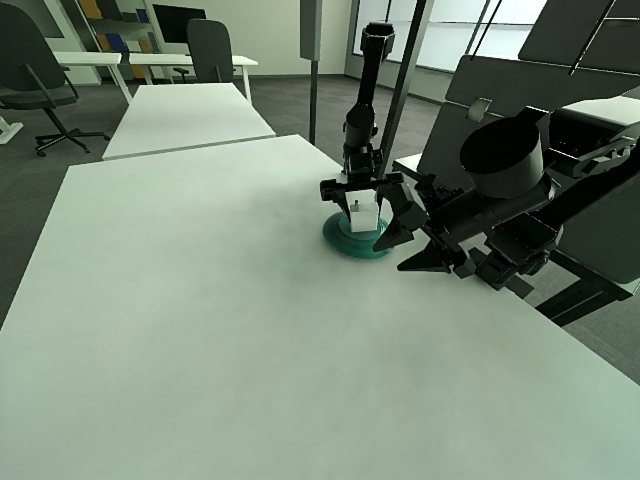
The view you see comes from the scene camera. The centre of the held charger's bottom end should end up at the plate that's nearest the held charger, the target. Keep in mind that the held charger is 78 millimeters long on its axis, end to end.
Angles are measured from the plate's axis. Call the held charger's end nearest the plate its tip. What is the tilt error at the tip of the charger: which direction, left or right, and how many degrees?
Right, 9°
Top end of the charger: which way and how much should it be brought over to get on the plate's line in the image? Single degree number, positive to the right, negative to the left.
9°
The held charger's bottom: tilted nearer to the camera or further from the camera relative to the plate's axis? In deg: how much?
further, 7 degrees
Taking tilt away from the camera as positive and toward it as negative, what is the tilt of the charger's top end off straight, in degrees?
-7°
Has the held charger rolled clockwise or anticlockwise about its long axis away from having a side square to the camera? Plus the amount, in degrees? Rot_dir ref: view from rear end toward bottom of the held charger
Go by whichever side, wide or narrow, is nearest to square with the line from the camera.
anticlockwise, 10 degrees
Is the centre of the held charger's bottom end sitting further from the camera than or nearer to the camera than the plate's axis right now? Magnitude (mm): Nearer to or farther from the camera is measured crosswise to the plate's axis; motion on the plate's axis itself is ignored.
Hard to tell from this view: somewhere between 19.0 mm nearer and 3.0 mm nearer. A closer look or another angle would help.
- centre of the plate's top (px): (359, 225)
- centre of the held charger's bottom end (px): (363, 227)
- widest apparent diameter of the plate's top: 47 px
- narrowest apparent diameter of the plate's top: 29 px
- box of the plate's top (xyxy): [336, 211, 382, 241]
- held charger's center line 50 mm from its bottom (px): (364, 211)
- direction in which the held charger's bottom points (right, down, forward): [0.12, 0.66, 0.74]
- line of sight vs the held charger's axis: 45 degrees
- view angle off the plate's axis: 51 degrees
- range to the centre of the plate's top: 52.7 cm
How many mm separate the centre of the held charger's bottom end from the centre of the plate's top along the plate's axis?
Can't tell exactly from this far: probably 0 to 28 mm. A closer look would help.
